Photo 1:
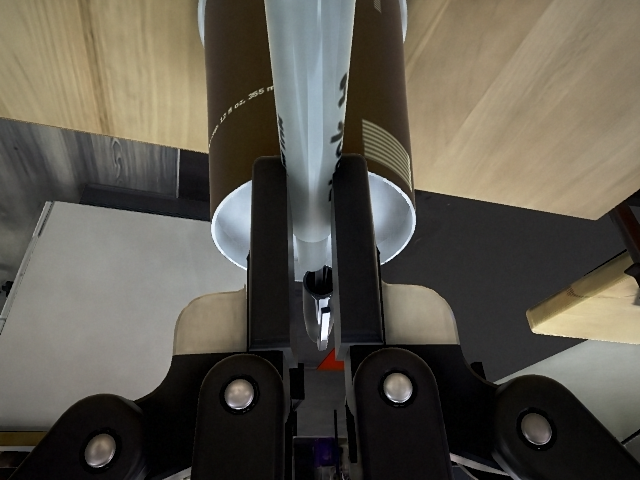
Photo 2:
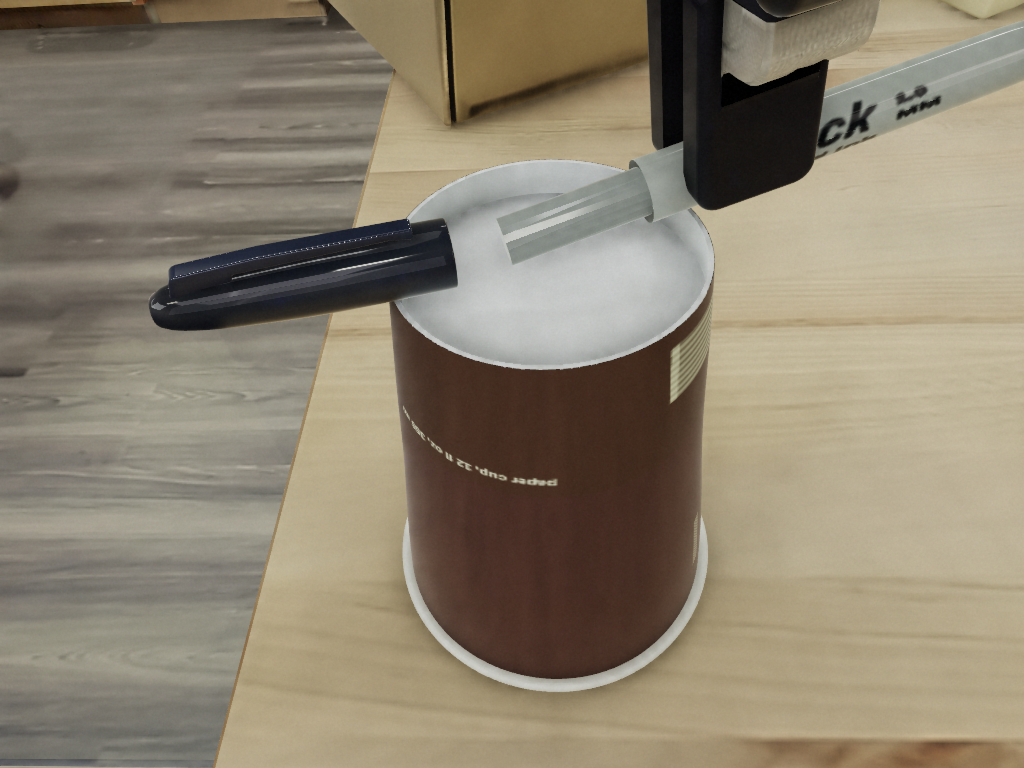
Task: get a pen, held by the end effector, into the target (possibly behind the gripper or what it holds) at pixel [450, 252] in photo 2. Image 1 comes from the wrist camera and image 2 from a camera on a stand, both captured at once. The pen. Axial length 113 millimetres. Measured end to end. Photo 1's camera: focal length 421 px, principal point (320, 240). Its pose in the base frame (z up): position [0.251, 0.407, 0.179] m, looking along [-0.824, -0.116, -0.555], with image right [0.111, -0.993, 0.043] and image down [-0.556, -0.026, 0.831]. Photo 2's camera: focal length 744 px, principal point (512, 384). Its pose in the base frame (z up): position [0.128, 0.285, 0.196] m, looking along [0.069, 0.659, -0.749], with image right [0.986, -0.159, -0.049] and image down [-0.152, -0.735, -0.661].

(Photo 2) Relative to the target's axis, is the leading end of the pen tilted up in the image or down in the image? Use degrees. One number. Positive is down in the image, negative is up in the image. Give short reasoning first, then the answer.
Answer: Leading end at (504, 242)
50 mm back along its center line: (761, 147)
If it were straight, that would be at (758, 191)
The difference has a component of 42.4 px up in the image
At about 5.49 px/mm, that's 42.4 / 5.49 = 7.7 mm
Its rear end leans asin(7.7 / 50) = 9° that way, so its leading end points down in the image
Final answer: 9
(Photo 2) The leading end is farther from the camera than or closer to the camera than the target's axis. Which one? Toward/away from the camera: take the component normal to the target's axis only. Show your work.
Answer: Photo 2: leading end at (504, 242), target at (450, 252)
Photo 1: leading end at (312, 258), target at (321, 280)
Let g be the gap along the axis, d the offset away from photo 2's camera, and s the offset downward in photo 2
s ≈ 0.1 mm
In photo 2 it looks 9.9 mm out along the axis: 1.0 g - 0.08 d = 9.9
In photo 1 it looks -3.4 mm across the axis (right is positive): -0.84 d + 0.54 s = -3.4
Solving: g = 10.2 mm, d = 4.1 mm
Final answer: farther
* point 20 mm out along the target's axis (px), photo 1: (323, 247)
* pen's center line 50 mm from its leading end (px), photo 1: (311, 170)
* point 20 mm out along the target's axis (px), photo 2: (560, 230)
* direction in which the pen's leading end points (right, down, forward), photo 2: [-0.94, 0.35, 0.00]
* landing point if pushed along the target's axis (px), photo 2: (449, 253)
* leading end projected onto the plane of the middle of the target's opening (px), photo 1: (311, 274)
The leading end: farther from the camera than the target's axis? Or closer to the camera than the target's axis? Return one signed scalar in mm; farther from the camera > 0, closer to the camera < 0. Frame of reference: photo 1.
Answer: 2.3
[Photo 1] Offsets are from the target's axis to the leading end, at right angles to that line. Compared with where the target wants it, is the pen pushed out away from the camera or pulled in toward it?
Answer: Pushed out
